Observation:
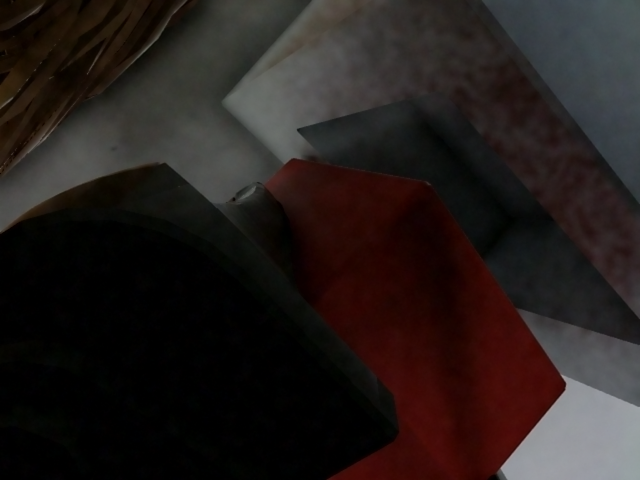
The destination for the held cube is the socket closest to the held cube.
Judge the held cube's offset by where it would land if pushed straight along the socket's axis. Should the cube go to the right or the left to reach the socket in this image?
The right
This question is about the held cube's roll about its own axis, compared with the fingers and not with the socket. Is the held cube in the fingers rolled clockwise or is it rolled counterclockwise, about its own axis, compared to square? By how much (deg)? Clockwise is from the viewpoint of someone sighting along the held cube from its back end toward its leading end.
Clockwise, 7°
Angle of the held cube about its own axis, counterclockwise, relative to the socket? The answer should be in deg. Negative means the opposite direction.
-7
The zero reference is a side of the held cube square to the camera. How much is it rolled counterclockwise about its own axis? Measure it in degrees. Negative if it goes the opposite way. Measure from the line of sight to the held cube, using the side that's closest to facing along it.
-35
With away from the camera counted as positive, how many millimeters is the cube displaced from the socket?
17 mm
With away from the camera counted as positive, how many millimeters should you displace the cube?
-17 mm
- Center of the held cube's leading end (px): (418, 259)
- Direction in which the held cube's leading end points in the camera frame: [0.69, -0.70, 0.18]
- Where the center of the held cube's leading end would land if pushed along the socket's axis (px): (430, 243)
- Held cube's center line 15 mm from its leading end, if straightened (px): (371, 320)
